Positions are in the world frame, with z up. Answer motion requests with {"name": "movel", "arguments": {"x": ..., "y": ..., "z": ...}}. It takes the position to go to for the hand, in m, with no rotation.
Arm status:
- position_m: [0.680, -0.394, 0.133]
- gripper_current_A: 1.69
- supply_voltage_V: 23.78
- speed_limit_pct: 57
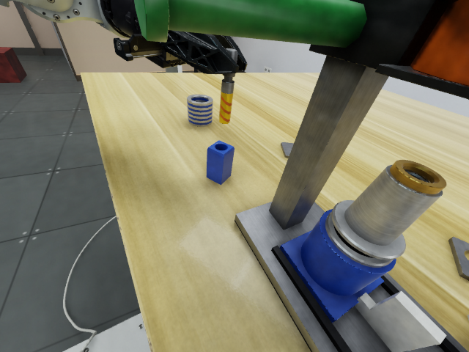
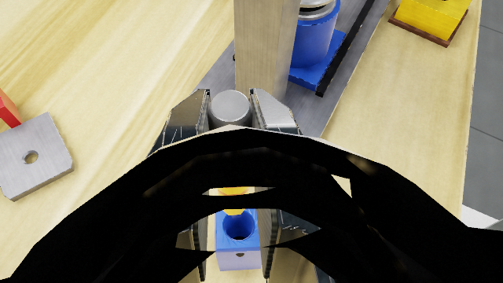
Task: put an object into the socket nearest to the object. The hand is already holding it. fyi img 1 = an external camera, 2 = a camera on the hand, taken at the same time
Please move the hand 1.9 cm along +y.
{"name": "movel", "arguments": {"x": 0.680, "y": -0.375, "z": 0.133}}
